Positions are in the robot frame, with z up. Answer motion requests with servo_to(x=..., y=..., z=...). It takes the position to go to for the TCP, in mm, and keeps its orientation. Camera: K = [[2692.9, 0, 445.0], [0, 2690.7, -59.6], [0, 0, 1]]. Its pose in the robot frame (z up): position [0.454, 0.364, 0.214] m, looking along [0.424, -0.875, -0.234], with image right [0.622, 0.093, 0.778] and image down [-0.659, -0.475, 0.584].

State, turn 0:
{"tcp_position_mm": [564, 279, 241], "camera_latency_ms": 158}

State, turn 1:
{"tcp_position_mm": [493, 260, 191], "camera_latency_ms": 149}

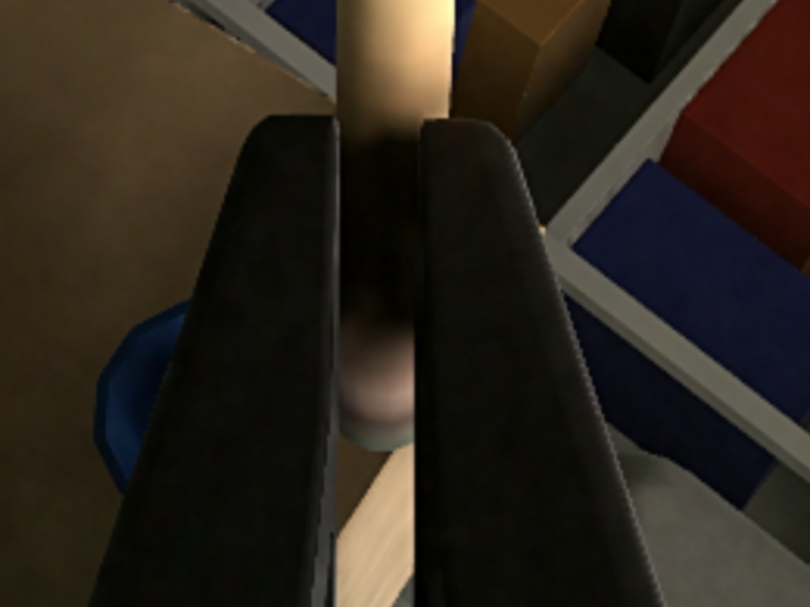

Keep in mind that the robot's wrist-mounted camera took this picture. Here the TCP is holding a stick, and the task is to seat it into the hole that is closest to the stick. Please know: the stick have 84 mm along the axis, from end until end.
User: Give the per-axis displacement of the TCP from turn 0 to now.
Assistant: [-71, -19, -50]
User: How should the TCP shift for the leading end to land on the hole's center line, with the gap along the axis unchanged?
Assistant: servo_to(x=488, y=259, z=184)
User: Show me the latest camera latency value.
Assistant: 149 ms
